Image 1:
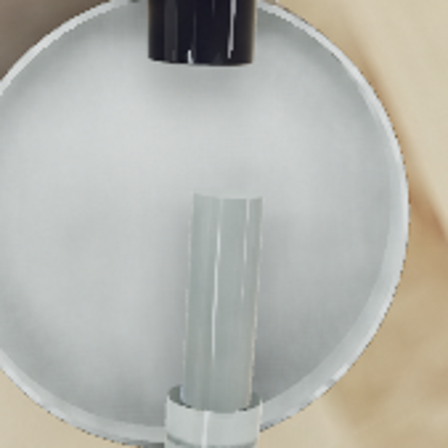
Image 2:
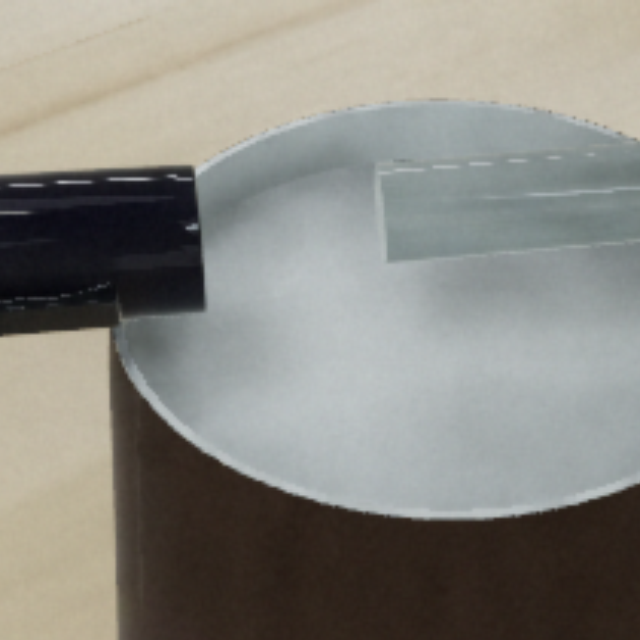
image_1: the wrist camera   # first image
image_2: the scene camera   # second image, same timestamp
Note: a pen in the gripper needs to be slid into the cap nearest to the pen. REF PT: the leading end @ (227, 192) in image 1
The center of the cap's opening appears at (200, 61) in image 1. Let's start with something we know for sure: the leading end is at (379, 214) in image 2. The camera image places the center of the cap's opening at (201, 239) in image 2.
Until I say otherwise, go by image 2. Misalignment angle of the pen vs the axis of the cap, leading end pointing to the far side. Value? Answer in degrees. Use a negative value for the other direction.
2
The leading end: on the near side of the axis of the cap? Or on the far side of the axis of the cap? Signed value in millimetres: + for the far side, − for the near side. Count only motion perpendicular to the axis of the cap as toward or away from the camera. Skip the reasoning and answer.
5
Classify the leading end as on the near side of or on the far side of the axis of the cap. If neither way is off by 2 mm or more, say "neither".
far side
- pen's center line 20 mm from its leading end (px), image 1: (218, 348)
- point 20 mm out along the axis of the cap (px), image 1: (194, 224)
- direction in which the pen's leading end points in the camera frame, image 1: [0.01, -0.94, -0.33]
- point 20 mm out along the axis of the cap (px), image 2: (428, 224)
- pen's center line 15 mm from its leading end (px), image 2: (542, 200)
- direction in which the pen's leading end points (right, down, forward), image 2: [-0.99, 0.10, -0.08]
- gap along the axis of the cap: 16 mm
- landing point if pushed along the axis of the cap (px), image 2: (200, 226)
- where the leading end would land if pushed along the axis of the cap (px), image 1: (233, 61)
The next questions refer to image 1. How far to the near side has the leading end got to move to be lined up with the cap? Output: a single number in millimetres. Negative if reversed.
3
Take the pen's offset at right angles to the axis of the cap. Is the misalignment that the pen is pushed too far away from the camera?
Yes
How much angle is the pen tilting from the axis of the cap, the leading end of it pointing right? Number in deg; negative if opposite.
0
